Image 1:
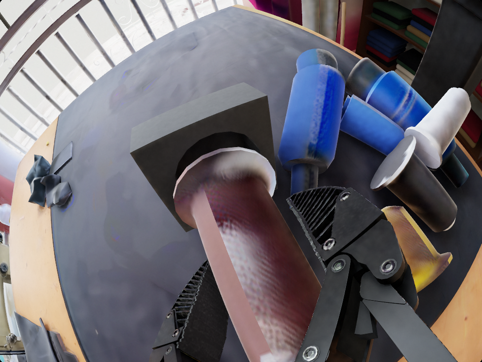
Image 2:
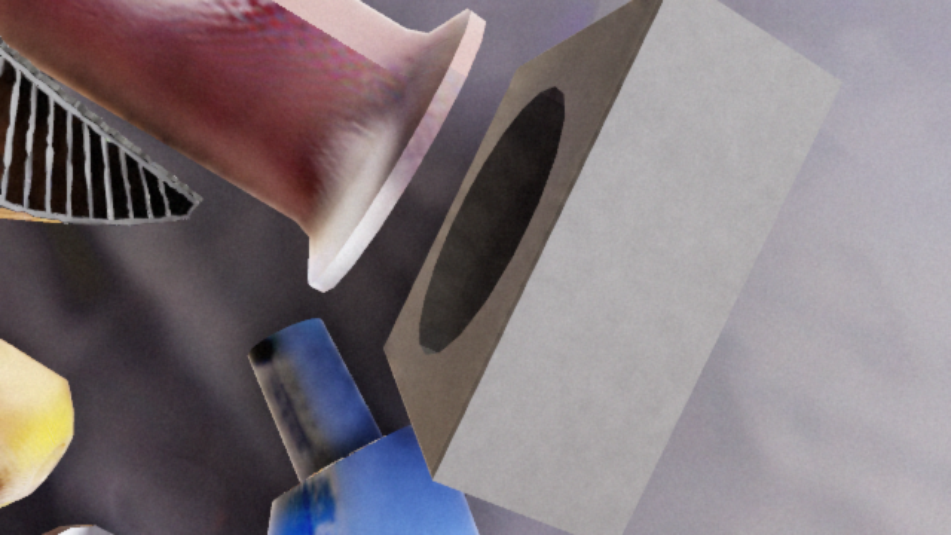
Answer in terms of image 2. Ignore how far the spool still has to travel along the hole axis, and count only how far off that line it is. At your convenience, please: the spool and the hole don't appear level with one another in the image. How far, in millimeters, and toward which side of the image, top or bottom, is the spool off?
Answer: Toward the top, 5 mm

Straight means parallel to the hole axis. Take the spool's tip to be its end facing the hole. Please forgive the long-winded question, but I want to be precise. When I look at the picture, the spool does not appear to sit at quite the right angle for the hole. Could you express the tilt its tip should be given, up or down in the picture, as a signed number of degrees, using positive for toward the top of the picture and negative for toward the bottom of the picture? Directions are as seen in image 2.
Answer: +4°

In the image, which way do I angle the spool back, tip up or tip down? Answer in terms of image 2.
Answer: Tip up

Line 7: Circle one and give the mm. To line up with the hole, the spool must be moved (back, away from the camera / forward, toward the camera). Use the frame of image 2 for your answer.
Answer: Back, away from the camera, 5 mm

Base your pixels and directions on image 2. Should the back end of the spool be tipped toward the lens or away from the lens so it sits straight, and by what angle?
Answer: Away from the lens, 2°

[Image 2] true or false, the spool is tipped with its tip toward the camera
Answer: false

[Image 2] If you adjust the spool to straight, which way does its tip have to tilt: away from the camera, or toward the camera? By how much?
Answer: Toward the camera, 2 degrees
